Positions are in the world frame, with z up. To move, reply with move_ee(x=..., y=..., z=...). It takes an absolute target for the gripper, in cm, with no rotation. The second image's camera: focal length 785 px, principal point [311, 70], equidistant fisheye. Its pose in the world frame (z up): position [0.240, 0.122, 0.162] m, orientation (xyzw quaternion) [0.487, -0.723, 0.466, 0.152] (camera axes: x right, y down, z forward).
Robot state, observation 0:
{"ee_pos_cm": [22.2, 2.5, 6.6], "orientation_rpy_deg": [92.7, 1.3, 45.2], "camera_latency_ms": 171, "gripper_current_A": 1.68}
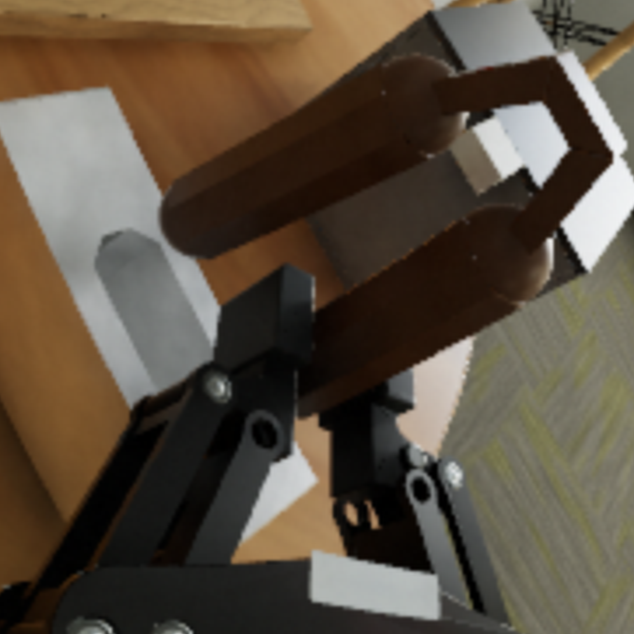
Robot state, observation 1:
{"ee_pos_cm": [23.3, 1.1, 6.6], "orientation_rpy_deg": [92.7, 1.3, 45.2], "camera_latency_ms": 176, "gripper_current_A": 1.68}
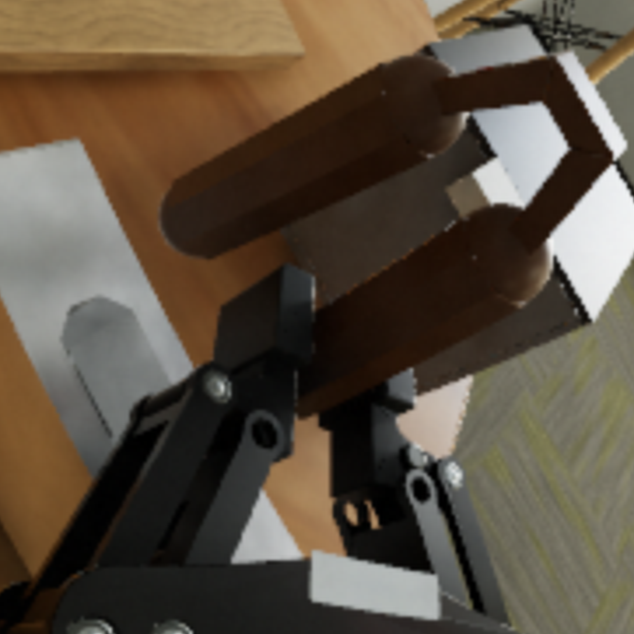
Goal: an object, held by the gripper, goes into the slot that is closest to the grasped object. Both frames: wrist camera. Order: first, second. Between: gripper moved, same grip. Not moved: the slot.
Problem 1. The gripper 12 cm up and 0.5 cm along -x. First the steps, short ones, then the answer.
Now at [23.3, 1.1, 6.6]
Move by [-0.5, 0.0, 12.0]
x: 23.3 - 0.5 = 22.8
y: 1.1 + 0.0 = 1.1
z: 6.6 + 12.0 = 18.6
Answer: move_ee(x=22.8, y=1.1, z=18.6)

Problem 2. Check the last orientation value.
[92.7, 1.3, 45.2]
